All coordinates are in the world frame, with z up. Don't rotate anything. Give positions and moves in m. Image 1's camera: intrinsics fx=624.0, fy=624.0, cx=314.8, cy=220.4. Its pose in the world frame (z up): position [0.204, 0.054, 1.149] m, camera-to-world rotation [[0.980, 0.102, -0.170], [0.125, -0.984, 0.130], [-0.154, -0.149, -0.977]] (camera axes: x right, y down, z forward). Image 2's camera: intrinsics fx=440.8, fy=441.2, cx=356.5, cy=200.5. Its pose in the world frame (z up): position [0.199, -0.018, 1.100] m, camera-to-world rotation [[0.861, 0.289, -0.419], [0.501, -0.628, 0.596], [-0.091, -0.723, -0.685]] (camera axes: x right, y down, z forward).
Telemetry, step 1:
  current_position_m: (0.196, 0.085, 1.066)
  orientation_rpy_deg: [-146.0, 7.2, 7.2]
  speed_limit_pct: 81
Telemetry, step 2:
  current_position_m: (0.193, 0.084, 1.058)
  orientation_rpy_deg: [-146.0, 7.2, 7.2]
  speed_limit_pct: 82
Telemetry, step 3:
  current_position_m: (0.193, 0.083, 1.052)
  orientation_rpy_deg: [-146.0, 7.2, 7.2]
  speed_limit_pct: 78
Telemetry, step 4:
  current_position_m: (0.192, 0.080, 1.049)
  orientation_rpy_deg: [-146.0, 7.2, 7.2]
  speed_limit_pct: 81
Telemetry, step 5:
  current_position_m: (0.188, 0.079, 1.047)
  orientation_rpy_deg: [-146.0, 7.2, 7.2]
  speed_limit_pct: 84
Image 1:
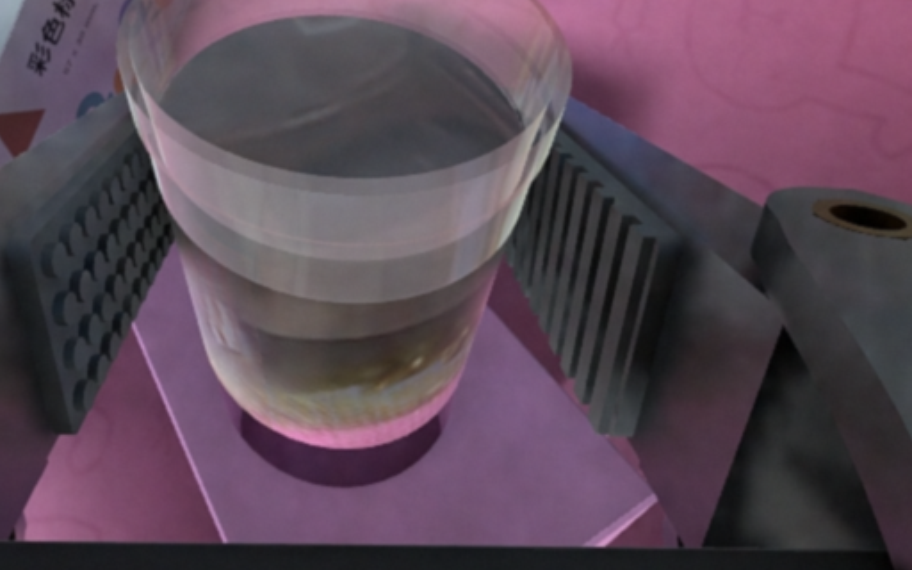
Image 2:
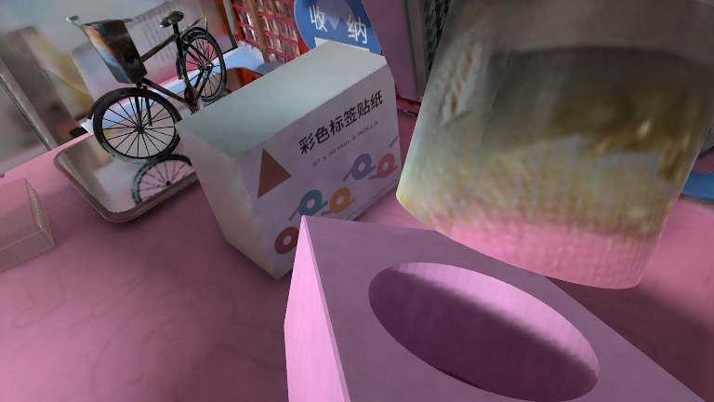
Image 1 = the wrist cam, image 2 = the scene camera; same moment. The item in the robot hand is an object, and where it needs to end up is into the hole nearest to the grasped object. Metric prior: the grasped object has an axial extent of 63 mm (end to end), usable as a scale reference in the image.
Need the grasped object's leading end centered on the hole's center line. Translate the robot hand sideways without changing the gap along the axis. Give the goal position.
(0.187, 0.081, 1.046)
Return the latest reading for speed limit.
84%
